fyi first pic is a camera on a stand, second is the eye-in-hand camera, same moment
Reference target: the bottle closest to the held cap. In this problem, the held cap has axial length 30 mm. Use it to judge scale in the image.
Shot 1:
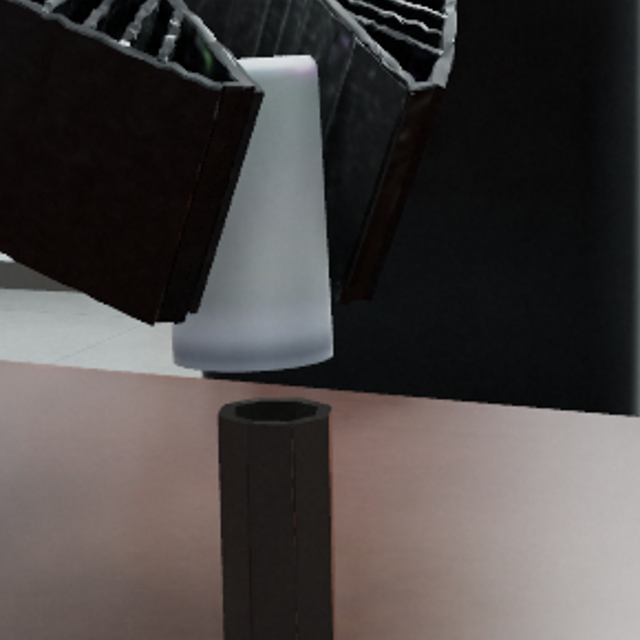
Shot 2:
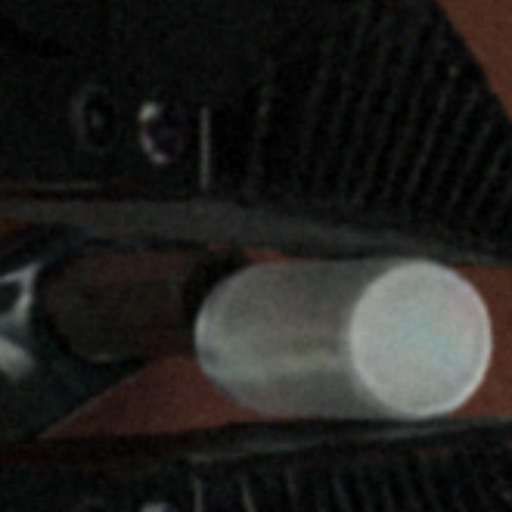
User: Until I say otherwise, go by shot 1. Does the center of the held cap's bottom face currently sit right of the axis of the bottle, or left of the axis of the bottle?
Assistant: Left
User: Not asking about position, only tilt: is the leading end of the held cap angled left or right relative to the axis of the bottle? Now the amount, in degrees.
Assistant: 2 deg right
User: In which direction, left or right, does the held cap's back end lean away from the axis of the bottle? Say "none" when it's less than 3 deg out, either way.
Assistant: none
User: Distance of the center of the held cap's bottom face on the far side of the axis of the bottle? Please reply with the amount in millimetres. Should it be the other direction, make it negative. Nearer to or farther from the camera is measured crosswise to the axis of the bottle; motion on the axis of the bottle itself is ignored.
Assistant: -4
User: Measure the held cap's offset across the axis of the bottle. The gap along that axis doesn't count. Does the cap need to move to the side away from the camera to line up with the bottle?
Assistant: Yes
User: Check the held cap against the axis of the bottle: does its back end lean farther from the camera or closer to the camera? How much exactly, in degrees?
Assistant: 2 deg farther
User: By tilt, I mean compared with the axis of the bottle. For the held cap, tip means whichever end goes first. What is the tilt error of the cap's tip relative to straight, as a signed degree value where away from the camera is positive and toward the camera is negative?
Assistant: -2°
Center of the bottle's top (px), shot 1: (274, 410)
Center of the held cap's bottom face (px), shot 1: (252, 356)
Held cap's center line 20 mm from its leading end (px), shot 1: (242, 160)
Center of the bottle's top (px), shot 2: (222, 302)
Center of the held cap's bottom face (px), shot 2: (274, 338)
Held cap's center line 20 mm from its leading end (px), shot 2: (369, 339)
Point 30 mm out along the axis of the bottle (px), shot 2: (377, 298)
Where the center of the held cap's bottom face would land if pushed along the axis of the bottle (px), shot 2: (242, 338)
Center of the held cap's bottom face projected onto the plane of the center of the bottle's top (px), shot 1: (254, 420)
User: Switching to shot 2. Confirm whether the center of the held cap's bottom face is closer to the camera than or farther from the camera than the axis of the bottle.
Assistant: Farther
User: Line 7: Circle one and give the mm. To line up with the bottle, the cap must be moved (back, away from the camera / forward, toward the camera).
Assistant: Forward, toward the camera, 2 mm
